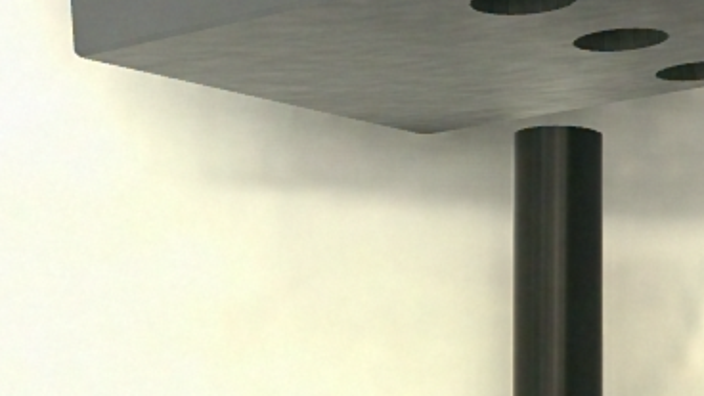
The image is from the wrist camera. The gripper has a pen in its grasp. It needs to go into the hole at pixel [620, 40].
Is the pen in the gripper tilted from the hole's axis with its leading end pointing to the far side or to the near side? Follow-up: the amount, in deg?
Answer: Far side, 2°

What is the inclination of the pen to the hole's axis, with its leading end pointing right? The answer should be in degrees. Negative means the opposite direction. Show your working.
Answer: Leading end at [557, 135]
20 mm back along its center line: [557, 335]
If it were straight, that would be at [572, 335]
The difference has a component of 14.7 px left
At about 10.11 px/mm, that's 14.7 / 10.11 = 1.5 mm
Its rear end leans asin(1.5 / 20) = 4° that way, so its leading end points right
Answer: 4

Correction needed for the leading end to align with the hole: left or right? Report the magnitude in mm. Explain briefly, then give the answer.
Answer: Leading end at [557, 135], hole at [620, 40]
Gap along the axis ≈ 9.5 mm
Pushed straight in, it lands at [550, 41]
Its miss has a component of 70.2 px left
Scale that way ≈ 9.97 px/mm
Offset = 70.2 / 9.97 = 7.0 mm
Answer: Right, 7.0 mm

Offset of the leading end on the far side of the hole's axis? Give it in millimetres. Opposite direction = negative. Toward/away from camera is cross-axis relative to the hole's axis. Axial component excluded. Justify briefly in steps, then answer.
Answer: Leading end at [557, 135], hole at [620, 40]
Gap along the axis ≈ 9.5 mm
Pushed straight in, it lands at [550, 41]
Its miss has a component of 4.1 px to the near side
Scale that way ≈ 2.33 px/mm
Offset = 4.1 / 2.33 = 1.8 mm
Answer: -1.8

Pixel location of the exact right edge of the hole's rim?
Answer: [669, 36]

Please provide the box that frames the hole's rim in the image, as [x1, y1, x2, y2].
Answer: [573, 28, 668, 51]

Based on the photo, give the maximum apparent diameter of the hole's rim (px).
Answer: 96 px

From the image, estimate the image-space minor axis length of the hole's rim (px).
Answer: 22 px

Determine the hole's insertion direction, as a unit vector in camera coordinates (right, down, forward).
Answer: [-0.08, -1.00, 0.03]

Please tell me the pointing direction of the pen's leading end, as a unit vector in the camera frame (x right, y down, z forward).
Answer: [0.00, -1.00, 0.07]

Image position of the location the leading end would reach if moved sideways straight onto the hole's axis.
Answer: [628, 133]
